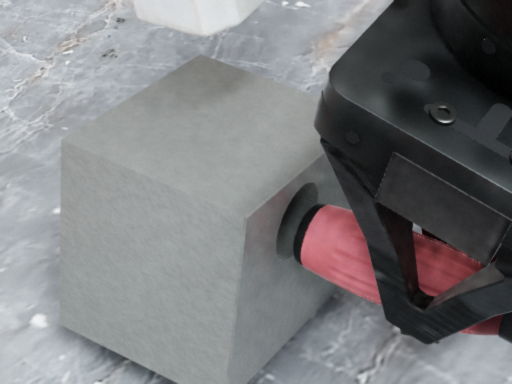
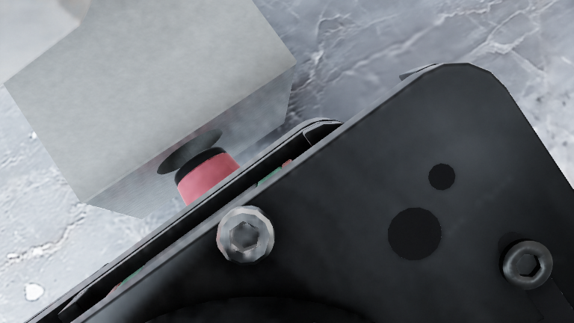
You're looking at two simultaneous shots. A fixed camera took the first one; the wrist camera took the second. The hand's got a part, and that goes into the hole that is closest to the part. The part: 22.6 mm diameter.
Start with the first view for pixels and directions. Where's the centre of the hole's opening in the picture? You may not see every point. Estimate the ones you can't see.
(297, 221)
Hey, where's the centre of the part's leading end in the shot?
(303, 230)
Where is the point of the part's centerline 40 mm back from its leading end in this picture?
(429, 281)
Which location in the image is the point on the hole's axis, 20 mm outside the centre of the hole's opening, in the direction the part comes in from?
(358, 246)
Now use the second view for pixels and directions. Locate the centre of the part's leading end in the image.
(195, 159)
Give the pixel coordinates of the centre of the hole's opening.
(190, 151)
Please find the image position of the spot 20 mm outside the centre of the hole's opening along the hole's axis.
(226, 203)
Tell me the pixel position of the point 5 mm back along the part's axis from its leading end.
(204, 172)
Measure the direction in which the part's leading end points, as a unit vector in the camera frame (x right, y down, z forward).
[-0.59, -0.80, 0.12]
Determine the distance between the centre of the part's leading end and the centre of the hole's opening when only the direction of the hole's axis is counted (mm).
2.5 mm
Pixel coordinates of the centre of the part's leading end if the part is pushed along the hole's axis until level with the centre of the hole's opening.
(191, 153)
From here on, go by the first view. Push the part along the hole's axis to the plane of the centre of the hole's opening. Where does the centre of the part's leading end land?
(296, 227)
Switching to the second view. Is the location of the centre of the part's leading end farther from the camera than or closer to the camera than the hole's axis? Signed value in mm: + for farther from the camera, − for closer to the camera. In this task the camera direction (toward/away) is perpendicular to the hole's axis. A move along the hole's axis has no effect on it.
+2.1
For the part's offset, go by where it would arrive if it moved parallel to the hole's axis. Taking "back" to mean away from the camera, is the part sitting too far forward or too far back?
too far back
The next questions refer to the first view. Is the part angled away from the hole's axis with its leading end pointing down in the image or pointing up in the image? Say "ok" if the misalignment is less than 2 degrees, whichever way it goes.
ok
